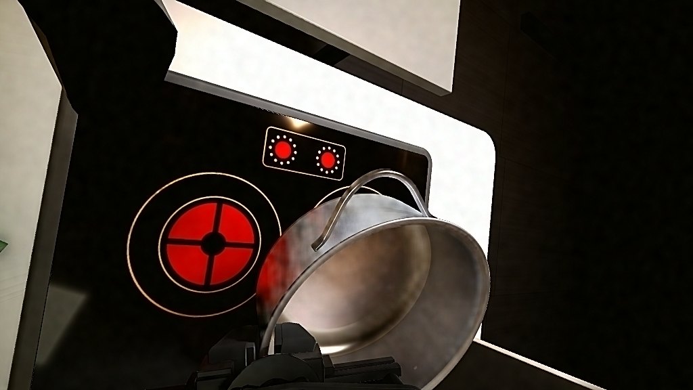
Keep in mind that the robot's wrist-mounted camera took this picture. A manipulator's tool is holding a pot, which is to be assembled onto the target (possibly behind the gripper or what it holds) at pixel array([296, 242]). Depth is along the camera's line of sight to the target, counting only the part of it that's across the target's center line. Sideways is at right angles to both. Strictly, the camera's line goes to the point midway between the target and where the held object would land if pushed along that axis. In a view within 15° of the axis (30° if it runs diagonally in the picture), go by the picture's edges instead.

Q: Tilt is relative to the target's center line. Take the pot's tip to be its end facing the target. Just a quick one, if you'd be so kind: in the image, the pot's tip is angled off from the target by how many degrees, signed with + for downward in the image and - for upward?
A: -22°

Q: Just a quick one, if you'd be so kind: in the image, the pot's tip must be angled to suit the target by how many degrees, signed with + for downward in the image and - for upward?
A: +22°

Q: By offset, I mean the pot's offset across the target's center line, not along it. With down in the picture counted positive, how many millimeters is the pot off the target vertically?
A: 8.8 mm

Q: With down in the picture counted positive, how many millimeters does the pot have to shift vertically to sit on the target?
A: -8.8 mm

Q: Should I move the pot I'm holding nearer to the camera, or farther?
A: I should move it nearer.

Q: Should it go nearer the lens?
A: Yes
